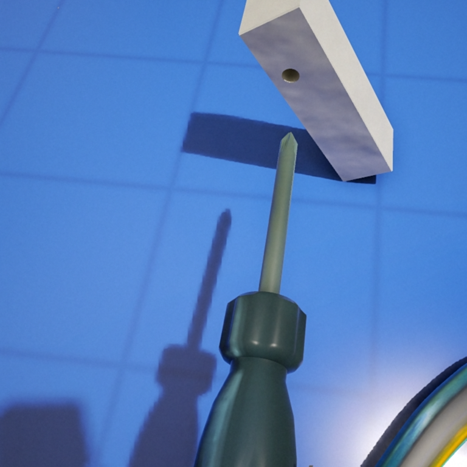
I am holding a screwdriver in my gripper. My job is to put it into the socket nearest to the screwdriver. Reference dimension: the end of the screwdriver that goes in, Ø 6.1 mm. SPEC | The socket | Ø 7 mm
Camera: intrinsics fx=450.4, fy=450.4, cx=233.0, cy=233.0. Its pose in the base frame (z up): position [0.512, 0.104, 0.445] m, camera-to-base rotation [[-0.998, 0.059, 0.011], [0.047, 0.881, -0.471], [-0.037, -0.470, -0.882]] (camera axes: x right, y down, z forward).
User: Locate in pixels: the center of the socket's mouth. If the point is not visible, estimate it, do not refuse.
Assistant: [290, 75]

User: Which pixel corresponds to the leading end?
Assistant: [290, 133]

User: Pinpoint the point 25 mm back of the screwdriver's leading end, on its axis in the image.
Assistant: [283, 186]

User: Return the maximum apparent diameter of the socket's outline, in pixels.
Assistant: 18

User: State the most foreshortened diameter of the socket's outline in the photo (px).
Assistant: 14

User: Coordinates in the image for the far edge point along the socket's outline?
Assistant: [289, 82]

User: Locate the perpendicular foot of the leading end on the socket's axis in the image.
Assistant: [281, 131]

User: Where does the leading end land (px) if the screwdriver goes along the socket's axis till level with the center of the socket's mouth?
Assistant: [298, 78]

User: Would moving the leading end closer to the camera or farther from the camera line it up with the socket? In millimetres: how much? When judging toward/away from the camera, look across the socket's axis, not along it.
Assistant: 1 mm closer

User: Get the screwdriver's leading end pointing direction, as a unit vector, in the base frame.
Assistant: [-0.20, -0.97, -0.11]

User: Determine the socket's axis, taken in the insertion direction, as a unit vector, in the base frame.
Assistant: [-0.22, -0.98, 0.00]

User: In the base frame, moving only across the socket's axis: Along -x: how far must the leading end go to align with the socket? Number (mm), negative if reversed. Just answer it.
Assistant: -3

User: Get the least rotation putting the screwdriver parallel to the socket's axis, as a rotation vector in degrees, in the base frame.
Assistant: [-6, 1, -1]

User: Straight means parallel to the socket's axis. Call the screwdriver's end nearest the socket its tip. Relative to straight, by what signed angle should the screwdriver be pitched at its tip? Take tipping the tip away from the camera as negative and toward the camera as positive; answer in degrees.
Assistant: +6°

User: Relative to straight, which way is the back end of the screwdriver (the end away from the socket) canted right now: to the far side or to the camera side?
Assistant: Camera side
